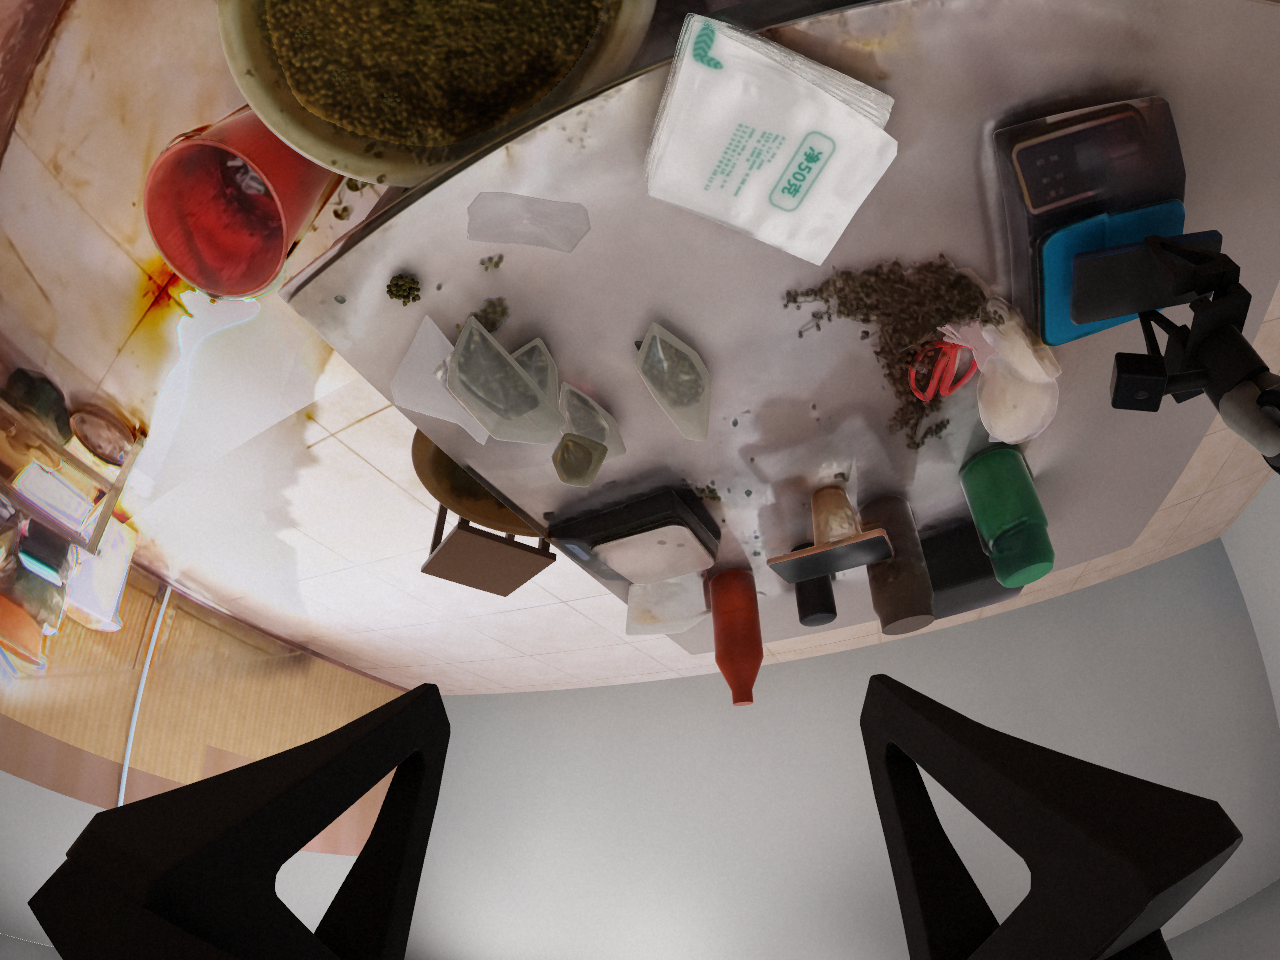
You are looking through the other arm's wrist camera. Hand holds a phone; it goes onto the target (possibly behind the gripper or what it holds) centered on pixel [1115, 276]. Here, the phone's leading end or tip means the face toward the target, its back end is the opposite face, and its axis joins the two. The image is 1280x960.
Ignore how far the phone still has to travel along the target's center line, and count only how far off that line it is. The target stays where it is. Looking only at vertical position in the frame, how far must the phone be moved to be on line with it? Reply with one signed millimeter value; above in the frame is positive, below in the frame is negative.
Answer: -26 mm
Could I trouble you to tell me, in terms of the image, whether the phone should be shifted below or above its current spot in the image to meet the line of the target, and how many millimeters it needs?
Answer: Below, 26 mm
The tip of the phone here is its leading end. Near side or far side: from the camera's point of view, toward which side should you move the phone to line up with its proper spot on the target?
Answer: Far side
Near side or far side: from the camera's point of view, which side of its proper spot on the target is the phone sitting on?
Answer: Near side
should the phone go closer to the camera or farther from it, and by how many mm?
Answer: farther from the camera, 9 mm
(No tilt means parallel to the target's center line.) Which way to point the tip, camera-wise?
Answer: Toward the camera.
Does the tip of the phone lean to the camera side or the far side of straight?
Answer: It leans to the far side, by 7°.
